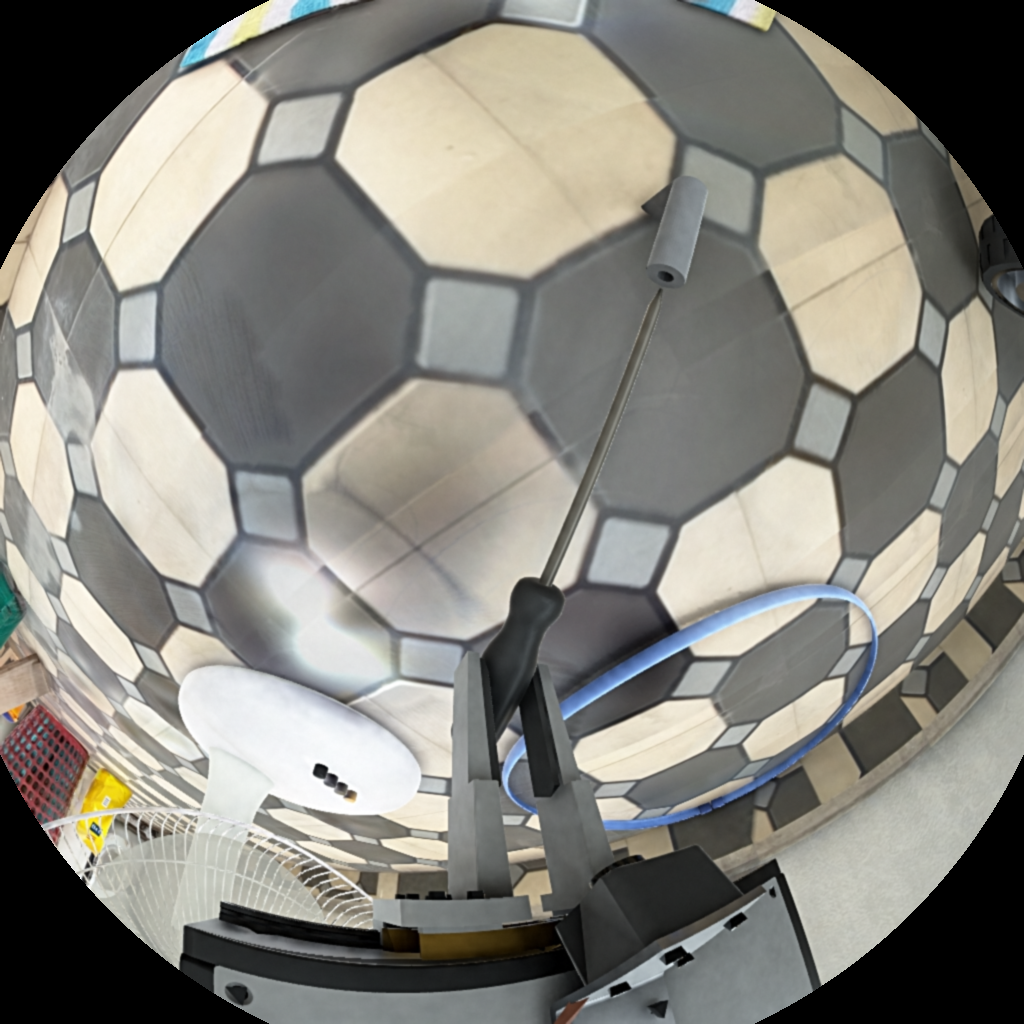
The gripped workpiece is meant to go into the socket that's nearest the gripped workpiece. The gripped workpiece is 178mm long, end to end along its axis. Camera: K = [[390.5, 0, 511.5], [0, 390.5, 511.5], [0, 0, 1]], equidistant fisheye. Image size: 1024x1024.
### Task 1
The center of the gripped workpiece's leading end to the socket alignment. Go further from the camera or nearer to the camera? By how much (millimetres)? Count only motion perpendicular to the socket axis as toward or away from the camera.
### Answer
Nearer, 5.2 mm

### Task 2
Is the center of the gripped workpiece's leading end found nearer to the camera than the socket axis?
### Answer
No

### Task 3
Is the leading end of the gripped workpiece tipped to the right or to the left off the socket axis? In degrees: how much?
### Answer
Right, 1°

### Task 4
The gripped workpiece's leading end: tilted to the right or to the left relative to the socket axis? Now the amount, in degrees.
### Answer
Right, 1°

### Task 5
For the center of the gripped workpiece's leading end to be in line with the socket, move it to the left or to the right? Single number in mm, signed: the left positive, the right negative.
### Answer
-0.1

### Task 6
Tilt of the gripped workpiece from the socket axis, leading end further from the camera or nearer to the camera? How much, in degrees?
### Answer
Nearer, 2°

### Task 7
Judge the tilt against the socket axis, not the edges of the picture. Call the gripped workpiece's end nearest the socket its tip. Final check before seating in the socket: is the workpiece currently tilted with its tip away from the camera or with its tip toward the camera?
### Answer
It is tilted with its tip 2° toward the camera.
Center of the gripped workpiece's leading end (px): (661, 289)
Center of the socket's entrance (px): (665, 276)
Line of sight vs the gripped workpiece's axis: 59°
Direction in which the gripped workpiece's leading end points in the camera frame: [0.37, -0.92, -0.12]
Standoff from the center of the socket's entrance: 2.4 mm
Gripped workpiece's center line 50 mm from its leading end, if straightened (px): (617, 421)
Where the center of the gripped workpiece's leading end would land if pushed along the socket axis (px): (662, 284)
